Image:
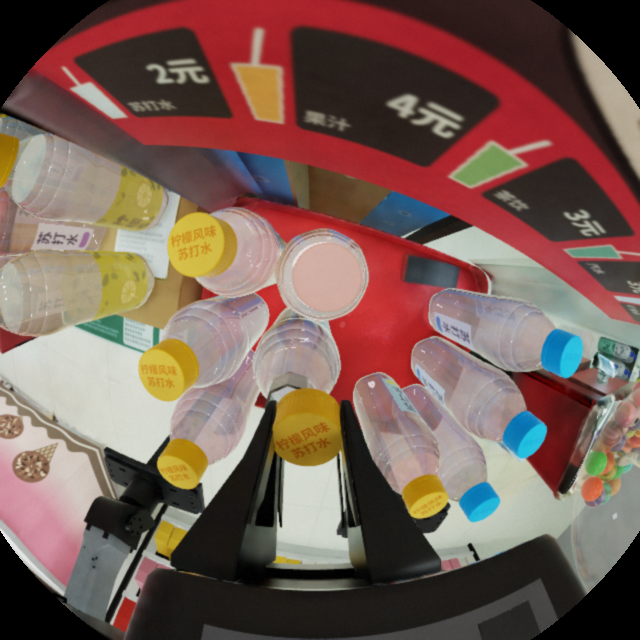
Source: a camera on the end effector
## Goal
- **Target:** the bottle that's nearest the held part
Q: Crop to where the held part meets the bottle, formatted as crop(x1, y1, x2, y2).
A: crop(210, 330, 360, 480)
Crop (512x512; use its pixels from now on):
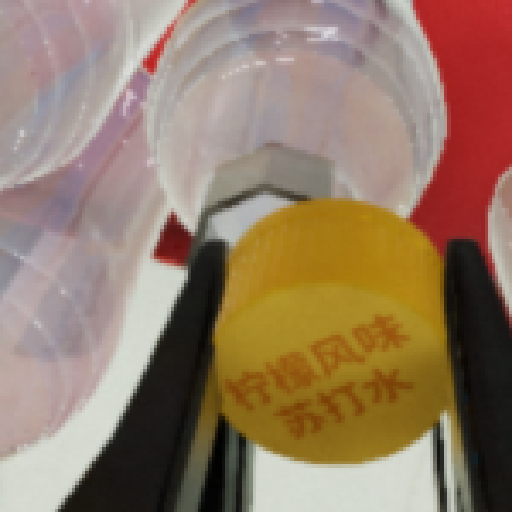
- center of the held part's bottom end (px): (335, 297)
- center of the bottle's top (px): (272, 264)
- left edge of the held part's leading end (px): (220, 284)
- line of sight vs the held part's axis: 34.6 degrees
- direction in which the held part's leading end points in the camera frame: [-0.01, -0.23, 0.97]
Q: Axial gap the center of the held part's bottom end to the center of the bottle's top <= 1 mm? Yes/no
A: no
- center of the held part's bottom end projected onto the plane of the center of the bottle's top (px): (335, 270)
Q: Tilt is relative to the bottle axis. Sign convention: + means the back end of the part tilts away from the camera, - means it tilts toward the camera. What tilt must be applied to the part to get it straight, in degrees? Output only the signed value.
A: -2.9
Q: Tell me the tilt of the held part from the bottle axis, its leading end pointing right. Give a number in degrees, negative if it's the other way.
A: 0.9
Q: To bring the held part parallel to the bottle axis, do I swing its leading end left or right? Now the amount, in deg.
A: left, 0.9 degrees
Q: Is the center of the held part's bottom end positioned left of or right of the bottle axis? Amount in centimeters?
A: right, 0.91 cm
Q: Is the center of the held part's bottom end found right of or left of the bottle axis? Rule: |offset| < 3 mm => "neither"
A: right
